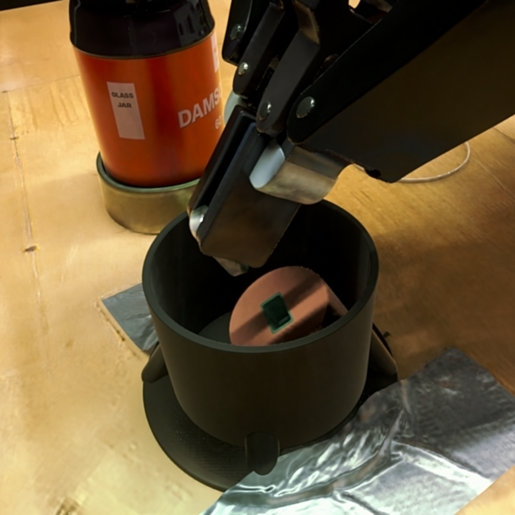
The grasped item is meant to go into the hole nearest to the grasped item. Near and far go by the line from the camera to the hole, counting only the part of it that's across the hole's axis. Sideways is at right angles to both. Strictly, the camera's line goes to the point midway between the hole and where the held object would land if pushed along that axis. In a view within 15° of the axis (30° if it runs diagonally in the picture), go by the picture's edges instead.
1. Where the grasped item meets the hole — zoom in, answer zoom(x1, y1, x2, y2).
zoom(150, 190, 350, 390)
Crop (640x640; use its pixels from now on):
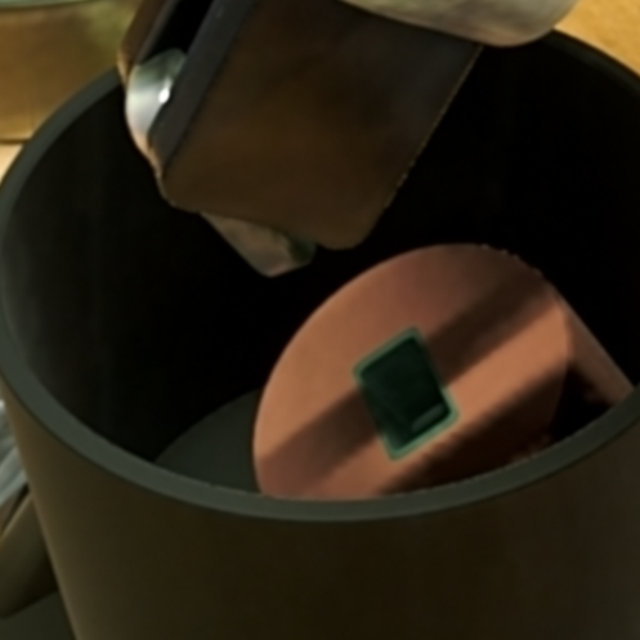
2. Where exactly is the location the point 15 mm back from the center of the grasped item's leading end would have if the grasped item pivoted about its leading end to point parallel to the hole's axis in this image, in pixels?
(213, 153)
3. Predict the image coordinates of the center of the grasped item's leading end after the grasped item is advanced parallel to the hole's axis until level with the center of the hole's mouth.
(459, 414)
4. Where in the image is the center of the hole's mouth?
(404, 392)
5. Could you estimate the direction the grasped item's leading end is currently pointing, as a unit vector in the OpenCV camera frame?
[0.50, 0.58, 0.64]
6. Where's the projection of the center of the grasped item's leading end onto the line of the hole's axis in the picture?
(242, 223)
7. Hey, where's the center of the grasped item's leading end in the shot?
(298, 243)
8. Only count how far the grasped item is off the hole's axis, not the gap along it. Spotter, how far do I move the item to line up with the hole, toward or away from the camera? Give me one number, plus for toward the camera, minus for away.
-8 mm
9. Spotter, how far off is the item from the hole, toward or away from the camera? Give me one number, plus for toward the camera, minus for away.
+8 mm
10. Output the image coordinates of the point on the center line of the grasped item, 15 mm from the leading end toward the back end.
(214, 151)
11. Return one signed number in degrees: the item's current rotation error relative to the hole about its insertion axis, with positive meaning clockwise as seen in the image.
22
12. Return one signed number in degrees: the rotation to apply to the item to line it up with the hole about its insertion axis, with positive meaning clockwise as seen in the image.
-22
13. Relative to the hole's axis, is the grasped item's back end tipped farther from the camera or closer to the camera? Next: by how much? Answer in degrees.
0°
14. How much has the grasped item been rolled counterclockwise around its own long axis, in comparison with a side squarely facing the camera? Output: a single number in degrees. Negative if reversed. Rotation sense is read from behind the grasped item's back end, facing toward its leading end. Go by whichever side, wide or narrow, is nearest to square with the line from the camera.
-34
